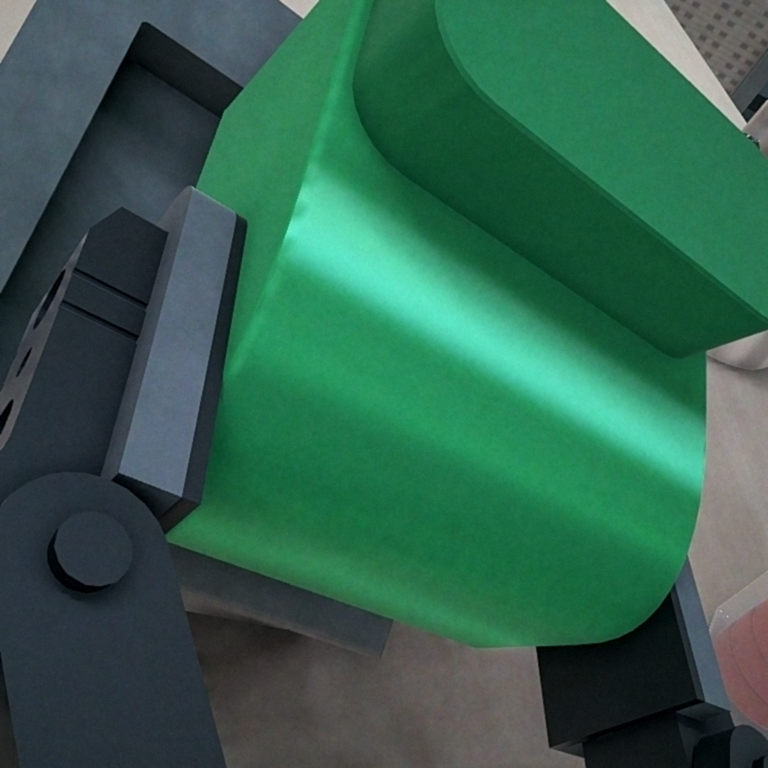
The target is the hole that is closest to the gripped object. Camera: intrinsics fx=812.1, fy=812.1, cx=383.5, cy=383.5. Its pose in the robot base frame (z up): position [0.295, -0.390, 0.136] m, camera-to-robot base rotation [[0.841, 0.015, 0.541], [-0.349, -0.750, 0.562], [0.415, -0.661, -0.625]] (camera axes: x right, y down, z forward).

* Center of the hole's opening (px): (246, 306)
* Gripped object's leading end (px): (351, 380)
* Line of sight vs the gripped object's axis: 39°
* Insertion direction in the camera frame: [-0.53, 0.06, 0.84]
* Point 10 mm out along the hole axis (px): (273, 296)
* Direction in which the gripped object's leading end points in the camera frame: [-0.60, 0.27, 0.75]
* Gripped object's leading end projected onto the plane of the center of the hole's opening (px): (307, 386)

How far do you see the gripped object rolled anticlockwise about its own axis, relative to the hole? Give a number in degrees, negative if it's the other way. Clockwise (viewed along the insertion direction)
1

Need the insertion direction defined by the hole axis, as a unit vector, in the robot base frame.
[0.01, 0.61, -0.79]

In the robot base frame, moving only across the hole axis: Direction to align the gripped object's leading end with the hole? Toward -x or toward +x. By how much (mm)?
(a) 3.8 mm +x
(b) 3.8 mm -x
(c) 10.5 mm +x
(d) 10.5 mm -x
d

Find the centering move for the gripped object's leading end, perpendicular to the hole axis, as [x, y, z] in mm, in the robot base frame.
[-10.5, 9.9, 7.5]

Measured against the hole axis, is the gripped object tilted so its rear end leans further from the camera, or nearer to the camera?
Further

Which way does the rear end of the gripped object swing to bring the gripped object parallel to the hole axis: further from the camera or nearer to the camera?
Nearer

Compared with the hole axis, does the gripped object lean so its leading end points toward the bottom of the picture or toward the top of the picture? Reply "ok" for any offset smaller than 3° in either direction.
Down

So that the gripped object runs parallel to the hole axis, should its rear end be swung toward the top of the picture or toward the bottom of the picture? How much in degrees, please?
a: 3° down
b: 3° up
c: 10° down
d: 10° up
c

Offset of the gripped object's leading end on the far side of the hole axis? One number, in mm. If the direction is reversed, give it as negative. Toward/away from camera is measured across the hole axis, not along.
7.1
